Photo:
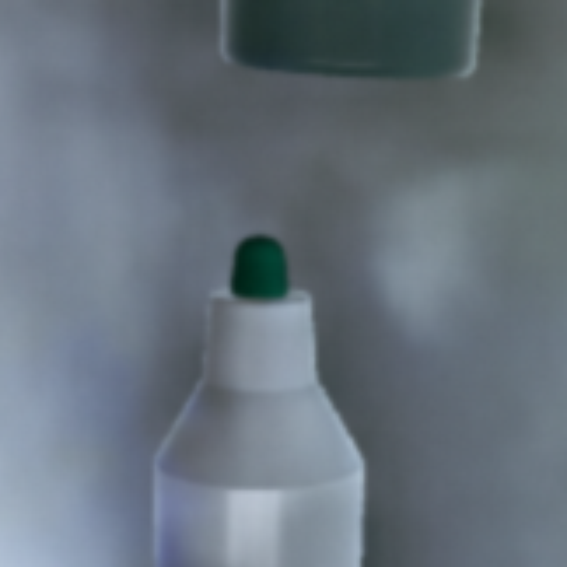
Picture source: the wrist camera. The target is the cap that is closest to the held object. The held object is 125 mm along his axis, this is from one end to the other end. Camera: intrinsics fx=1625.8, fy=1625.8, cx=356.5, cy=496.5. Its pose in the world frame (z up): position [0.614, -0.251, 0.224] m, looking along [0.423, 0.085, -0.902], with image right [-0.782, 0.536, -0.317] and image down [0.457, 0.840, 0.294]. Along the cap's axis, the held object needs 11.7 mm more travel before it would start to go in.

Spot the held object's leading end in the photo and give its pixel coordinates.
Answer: (260, 236)
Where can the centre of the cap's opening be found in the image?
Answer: (347, 65)
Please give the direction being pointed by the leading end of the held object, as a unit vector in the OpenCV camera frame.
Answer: [0.02, -0.96, -0.29]
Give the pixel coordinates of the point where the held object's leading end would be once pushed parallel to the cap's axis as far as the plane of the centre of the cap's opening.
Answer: (266, 62)
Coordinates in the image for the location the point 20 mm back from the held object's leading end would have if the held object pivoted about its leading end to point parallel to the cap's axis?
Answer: (250, 508)
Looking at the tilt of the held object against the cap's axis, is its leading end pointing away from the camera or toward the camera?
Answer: away
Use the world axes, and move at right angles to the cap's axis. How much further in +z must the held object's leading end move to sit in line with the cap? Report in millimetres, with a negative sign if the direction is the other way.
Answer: -2.2
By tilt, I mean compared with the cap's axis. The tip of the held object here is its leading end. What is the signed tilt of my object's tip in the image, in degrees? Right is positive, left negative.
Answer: -1.7°
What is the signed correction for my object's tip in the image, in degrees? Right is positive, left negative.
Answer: 1.7°
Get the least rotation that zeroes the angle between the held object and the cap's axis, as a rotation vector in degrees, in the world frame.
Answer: [-1, 1, -2]
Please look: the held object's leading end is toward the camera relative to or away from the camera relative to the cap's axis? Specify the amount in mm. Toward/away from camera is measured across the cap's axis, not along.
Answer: Can't tell exactly from this view: probably between 2.0 mm toward and 10.0 mm away. A closer look or another angle would help.
